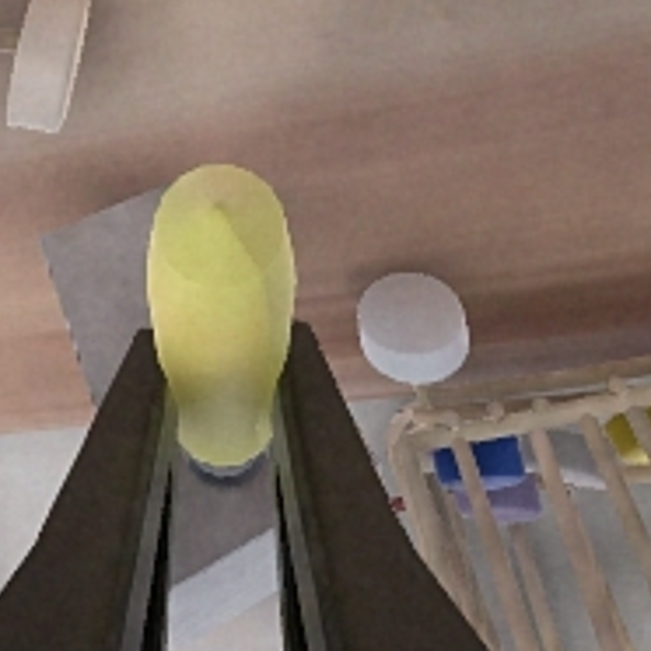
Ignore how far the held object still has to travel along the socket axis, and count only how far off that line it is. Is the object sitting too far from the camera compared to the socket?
No

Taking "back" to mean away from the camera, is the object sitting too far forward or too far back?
too far forward

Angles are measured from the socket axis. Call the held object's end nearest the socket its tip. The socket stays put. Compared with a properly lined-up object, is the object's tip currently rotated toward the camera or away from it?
The tip is rotated 11.3° away from the camera.
